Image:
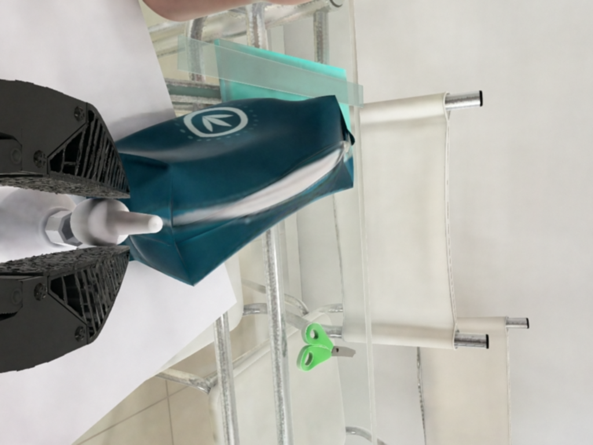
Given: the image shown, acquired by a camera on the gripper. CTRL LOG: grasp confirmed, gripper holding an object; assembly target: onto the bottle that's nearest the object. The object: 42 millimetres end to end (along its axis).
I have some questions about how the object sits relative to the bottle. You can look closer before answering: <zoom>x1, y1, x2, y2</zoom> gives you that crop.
<zoom>40, 160, 210, 330</zoom>
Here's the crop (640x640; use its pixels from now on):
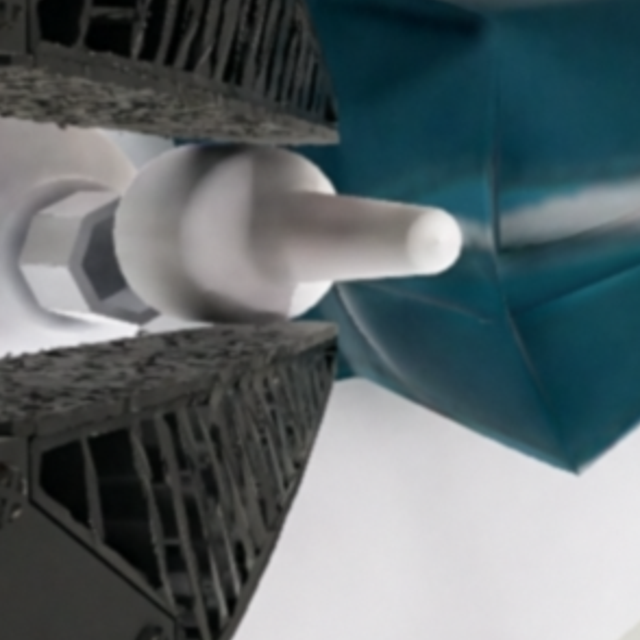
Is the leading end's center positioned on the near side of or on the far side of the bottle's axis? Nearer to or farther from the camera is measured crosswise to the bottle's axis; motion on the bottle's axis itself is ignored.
far side
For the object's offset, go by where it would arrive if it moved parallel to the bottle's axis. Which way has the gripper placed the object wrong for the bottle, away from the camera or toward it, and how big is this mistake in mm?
Away from the camera, 2.7 mm.
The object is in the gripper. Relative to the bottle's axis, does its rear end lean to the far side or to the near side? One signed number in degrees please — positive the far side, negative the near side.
1
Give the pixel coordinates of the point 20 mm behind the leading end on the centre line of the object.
(303, 236)
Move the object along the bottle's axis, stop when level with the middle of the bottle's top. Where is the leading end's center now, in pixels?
(160, 231)
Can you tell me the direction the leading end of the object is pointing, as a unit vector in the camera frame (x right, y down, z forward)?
[-0.80, -0.02, 0.60]
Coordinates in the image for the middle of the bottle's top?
(135, 259)
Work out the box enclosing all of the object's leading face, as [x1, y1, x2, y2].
[109, 144, 277, 322]
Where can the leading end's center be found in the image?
(197, 233)
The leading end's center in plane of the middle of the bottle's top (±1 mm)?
no
